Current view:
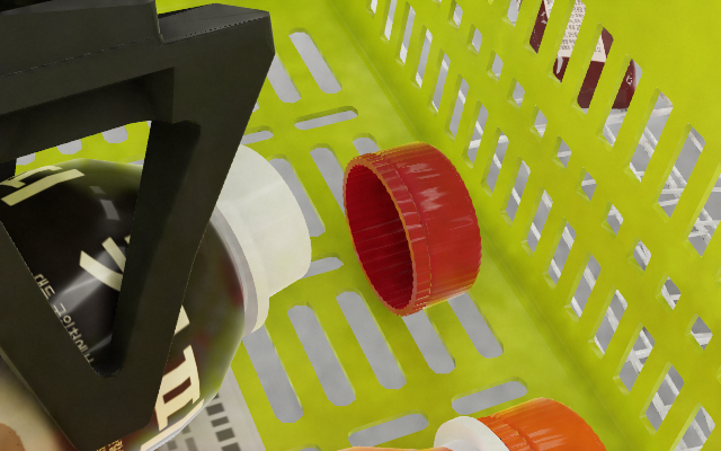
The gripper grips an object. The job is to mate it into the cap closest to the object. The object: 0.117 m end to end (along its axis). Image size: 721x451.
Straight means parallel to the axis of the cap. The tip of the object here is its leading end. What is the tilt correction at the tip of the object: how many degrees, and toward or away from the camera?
12.2° toward the camera
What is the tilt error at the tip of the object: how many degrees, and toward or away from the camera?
12.2° away from the camera
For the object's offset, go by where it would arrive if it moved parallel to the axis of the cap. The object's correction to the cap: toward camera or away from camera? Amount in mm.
Away from camera, 5.7 mm.
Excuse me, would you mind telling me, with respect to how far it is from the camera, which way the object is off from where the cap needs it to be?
Too near the camera
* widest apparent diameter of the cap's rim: 152 px
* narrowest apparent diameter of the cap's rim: 52 px
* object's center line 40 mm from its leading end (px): [111, 298]
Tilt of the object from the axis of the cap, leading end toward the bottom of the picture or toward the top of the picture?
up
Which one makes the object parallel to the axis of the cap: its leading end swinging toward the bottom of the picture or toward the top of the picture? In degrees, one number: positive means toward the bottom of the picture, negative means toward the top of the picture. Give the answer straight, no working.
11.6
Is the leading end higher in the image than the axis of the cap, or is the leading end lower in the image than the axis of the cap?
higher
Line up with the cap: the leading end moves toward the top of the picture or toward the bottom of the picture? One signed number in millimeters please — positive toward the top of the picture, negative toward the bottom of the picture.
-13.2
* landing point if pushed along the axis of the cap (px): [369, 180]
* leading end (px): [261, 213]
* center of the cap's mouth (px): [377, 237]
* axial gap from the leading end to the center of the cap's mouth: 26.9 mm
